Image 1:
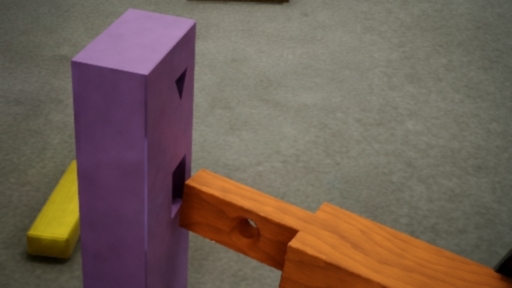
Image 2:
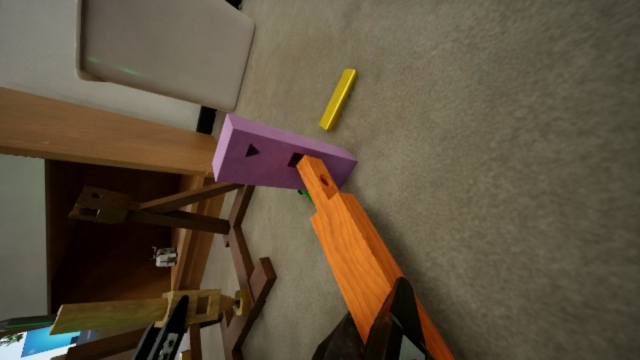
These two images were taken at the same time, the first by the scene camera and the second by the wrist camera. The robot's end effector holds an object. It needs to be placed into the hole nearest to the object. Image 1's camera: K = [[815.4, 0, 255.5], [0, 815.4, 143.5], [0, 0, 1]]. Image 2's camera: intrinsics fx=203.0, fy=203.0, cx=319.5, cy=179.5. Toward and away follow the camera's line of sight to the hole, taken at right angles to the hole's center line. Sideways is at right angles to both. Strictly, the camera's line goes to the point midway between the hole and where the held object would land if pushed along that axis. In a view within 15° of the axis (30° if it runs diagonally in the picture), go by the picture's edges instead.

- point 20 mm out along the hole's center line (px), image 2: (311,176)
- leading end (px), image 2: (308,162)
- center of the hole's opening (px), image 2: (300,161)
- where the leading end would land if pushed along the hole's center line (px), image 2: (307,160)
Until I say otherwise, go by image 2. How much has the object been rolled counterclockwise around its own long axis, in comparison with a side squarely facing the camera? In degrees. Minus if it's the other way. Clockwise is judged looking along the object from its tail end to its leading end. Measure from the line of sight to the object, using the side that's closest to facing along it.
35
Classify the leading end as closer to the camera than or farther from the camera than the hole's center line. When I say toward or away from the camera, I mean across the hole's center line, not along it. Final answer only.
farther
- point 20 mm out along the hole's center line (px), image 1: (235,198)
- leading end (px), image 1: (190,197)
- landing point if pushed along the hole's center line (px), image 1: (181,195)
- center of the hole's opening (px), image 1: (178,186)
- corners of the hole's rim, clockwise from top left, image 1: (185,152), (184,198), (171,219), (172,172)
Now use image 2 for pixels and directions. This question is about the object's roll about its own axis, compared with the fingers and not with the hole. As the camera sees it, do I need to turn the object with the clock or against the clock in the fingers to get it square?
against
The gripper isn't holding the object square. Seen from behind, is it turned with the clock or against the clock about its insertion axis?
It's turned with the clock.
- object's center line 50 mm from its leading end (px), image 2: (336,216)
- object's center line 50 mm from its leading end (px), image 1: (323,253)
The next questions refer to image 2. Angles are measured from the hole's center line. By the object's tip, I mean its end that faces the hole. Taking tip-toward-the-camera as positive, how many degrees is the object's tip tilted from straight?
9 degrees
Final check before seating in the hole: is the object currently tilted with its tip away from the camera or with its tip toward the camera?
It is tilted with its tip 9° toward the camera.
